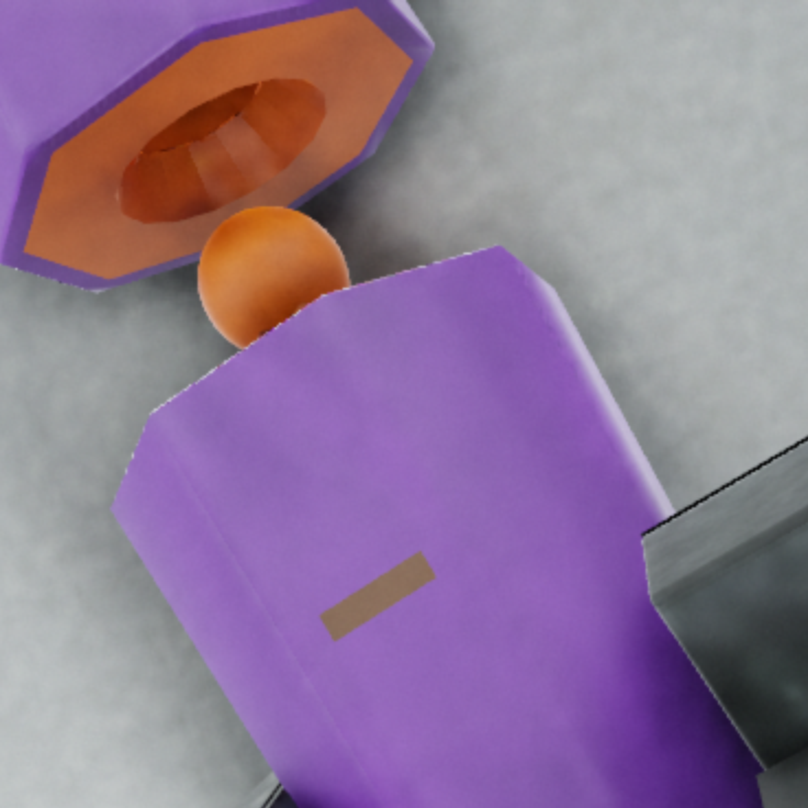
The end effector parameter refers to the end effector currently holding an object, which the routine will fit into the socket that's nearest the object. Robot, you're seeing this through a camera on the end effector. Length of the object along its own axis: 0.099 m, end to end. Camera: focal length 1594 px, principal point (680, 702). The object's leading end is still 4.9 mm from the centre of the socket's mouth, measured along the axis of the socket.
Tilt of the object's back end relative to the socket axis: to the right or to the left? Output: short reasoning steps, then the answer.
Leading end at (238, 220)
30 mm back along its center line: (438, 565)
If it were straight, that would be at (450, 564)
The difference has a component of 11.0 px to the left
At about 13.49 px/mm, that's 11.0 / 13.49 = 0.8 mm
Its back end leans asin(0.8 / 30) = 2° that way, so its leading end points to the right
Final answer: left

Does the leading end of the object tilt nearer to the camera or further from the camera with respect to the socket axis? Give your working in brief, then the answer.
Leading end at (238, 220)
30 mm back along its center line: (438, 565)
If it were straight, that would be at (450, 564)
The difference has a component of 3.7 px nearer to the camera
At about 1.73 px/mm, that's 3.7 / 1.73 = 2.1 mm
Its back end leans asin(2.1 / 30) = 4° that way, so its leading end points further from the camera
Final answer: further

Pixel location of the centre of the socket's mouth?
(223, 152)

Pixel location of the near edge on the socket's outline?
(196, 108)

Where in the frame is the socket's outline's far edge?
(245, 190)

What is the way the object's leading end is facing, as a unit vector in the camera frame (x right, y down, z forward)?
[-0.50, -0.86, 0.05]

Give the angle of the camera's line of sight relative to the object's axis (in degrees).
65°

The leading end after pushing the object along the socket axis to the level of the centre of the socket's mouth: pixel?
(203, 164)

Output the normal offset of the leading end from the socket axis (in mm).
1.7 mm
